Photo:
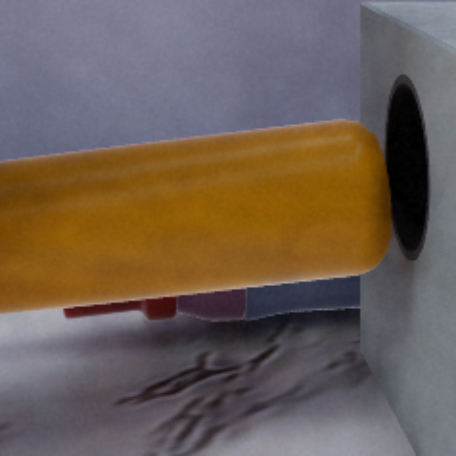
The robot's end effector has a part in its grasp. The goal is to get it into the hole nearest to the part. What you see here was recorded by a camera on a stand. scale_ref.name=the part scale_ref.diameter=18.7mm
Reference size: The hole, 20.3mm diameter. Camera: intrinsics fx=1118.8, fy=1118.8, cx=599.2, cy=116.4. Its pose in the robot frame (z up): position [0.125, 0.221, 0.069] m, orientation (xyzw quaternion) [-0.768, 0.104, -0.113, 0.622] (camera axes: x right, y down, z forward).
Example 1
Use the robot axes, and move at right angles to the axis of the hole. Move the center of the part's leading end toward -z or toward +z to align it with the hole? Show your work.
Move toward the bottom of the picture ≈ -2.9 mm, along [0.03, -0.27, -0.96]
Move away from the viewer ≈ -1.9 mm, along [-0.10, 0.96, -0.27]
z: -2.9 × -0.96 + -1.9 × -0.27 = 3.3 mm
Answer: +z
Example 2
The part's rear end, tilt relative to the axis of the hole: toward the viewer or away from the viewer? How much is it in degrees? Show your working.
If it were straight, the part would be seen about 78° from end-on
It's seen about 80° from end-on
Its rear end leans 80 - 78 = 2° away from the viewer, so its leading end points toward the viewer
Answer: away, 2°
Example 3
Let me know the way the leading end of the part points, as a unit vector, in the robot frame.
[1.00, 0.07, 0.06]
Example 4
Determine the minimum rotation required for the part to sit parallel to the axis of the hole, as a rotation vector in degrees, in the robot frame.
[0, 3, 2]
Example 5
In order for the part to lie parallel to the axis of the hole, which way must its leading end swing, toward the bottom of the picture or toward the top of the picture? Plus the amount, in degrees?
down, 3°
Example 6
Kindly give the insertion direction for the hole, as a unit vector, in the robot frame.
[0.99, 0.10, 0.00]
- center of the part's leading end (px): [382, 193]
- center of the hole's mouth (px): [405, 167]
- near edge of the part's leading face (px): [394, 193]
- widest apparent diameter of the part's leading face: 138 px
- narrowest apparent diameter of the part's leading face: 24 px
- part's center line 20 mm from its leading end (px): [207, 213]
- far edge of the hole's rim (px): [387, 169]
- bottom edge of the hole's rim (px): [410, 252]
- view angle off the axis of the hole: 77°
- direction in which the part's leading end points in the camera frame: [0.93, -0.09, 0.36]
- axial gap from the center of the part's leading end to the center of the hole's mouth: 2.6 mm
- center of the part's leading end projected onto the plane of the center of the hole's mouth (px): [403, 191]
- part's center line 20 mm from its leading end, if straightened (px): [207, 205]
